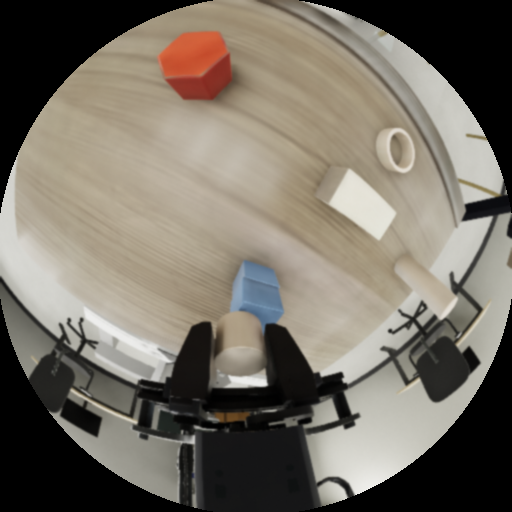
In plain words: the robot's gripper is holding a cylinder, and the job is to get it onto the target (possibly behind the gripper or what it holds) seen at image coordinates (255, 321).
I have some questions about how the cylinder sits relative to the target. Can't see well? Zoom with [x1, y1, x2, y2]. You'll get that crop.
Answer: [150, 260, 300, 410]
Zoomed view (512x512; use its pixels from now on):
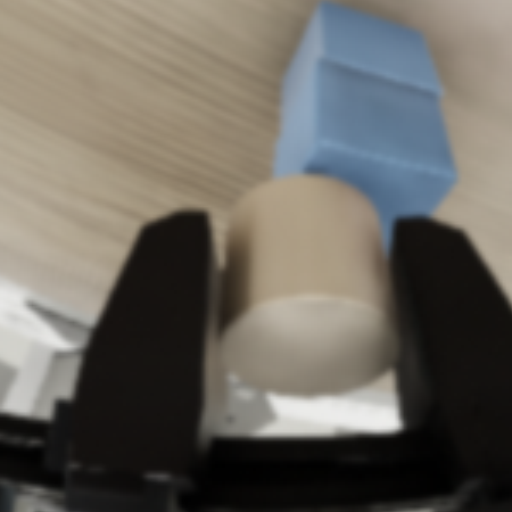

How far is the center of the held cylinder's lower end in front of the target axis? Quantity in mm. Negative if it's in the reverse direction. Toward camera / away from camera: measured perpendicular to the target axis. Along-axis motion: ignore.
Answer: 0.6

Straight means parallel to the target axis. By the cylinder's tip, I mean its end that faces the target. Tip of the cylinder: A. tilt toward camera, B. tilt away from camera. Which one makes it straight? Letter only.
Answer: A

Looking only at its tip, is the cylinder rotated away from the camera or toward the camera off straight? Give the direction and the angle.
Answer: Away from the camera, 8°

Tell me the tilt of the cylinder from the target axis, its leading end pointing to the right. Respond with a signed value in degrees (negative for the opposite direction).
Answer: -2

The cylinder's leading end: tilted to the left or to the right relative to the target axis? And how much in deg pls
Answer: left, 2 degrees

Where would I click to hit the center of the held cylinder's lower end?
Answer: [303, 230]

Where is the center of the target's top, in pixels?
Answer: [361, 211]

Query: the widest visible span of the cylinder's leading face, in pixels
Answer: 151 px

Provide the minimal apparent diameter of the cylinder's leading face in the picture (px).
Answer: 107 px

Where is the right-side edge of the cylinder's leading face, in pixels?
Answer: [379, 224]

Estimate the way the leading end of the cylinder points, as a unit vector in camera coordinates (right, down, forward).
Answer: [-0.11, -0.36, 0.93]

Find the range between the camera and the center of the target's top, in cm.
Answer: 12.2 cm

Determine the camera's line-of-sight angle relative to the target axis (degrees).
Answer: 50 degrees

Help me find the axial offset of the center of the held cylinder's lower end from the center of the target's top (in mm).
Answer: 4.6 mm

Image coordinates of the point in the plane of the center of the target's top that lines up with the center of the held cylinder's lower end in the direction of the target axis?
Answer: [303, 211]

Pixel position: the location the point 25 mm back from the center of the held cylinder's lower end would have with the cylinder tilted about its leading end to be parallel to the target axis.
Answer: [305, 345]
